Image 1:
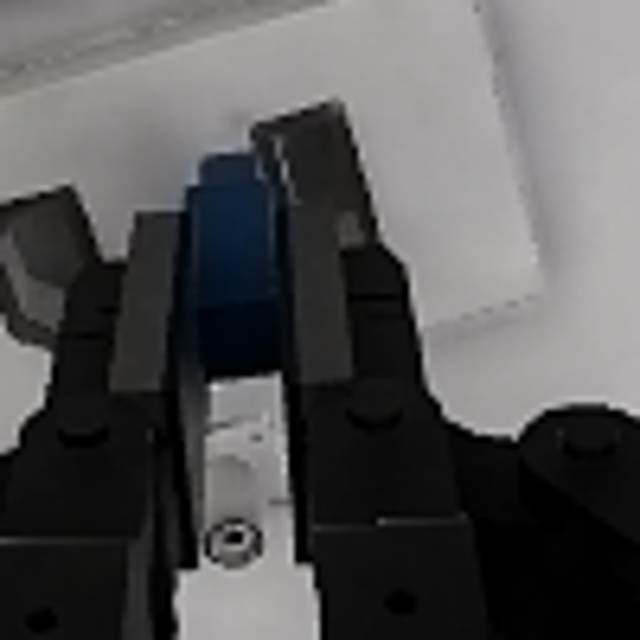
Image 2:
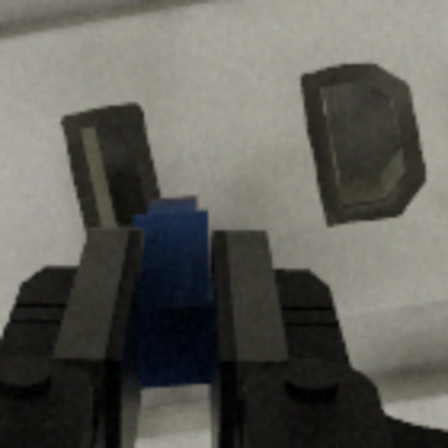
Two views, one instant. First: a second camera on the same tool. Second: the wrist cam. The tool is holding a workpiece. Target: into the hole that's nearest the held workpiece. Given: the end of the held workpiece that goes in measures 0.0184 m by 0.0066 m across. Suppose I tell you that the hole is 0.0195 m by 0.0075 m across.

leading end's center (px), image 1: [242, 219]
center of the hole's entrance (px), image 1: [319, 194]
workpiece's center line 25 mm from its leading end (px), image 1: [240, 337]
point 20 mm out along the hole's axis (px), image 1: [338, 273]
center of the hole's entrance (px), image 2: [116, 186]
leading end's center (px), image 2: [178, 261]
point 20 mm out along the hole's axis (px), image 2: [94, 238]
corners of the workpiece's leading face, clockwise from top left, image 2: [148, 199], [197, 195], [208, 322], [160, 326]
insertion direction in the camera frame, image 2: [0.06, -0.19, 0.98]
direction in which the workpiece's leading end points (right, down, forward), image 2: [-0.02, -0.17, 0.98]
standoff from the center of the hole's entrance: 14.2 mm
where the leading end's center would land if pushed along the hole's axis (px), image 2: [187, 223]
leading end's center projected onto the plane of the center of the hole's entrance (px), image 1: [234, 165]

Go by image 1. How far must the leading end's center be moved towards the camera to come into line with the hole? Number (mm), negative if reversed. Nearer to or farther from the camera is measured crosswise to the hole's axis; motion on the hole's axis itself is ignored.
-6.3

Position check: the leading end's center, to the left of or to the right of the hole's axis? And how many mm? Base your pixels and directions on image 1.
left, 10.0 mm

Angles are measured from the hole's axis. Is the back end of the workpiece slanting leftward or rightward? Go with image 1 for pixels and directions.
It slants leftward.

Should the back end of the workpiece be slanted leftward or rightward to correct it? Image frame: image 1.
It should be slanted rightward.

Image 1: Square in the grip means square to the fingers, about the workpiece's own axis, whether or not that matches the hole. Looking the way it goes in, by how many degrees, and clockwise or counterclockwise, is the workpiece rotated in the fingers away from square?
It's rotated 5.8° counterclockwise away from square.

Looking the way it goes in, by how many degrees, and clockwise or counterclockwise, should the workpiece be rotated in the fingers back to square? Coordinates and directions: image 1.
It should be rotated 5.8° clockwise back to square.

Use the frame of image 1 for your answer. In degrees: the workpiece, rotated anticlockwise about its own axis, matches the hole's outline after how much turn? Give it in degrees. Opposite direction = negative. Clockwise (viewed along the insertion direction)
6.3

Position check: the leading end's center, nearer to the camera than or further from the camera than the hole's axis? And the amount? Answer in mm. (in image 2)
further, 1.9 mm

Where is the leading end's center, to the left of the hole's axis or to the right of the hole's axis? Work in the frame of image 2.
right

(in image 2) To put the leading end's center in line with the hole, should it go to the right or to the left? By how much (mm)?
left, 11.7 mm
